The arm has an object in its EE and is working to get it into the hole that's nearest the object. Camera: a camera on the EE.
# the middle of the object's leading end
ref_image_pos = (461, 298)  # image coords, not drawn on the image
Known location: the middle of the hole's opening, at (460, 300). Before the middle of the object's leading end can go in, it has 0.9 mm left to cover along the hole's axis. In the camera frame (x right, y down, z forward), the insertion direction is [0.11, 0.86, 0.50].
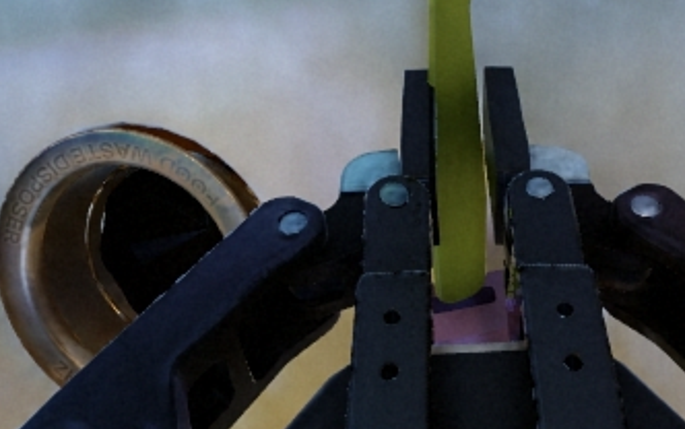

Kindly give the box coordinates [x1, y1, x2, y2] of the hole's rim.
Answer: [424, 286, 496, 314]

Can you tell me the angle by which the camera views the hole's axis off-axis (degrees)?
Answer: 46.8 degrees

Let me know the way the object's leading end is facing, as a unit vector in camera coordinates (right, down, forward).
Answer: [0.02, 0.90, 0.43]

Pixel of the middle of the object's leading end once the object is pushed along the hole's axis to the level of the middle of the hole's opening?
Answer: (461, 300)

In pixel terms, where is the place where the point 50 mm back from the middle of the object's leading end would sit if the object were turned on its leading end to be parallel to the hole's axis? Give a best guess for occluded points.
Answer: (436, 137)

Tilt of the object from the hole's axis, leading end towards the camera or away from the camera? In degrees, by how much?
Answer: towards, 3.8 degrees

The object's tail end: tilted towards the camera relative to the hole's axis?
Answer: no

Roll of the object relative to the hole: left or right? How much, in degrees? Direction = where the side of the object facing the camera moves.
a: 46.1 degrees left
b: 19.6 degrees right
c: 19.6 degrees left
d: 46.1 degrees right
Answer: b

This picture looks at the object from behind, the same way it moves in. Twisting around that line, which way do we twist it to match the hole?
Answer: Clockwise.

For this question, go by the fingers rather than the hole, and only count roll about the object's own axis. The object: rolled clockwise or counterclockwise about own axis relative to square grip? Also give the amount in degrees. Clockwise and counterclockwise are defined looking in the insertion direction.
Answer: counterclockwise, 25.4 degrees

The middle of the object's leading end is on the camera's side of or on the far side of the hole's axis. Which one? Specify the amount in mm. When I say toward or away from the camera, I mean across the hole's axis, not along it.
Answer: 0 mm

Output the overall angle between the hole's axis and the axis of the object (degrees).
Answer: 6.7 degrees
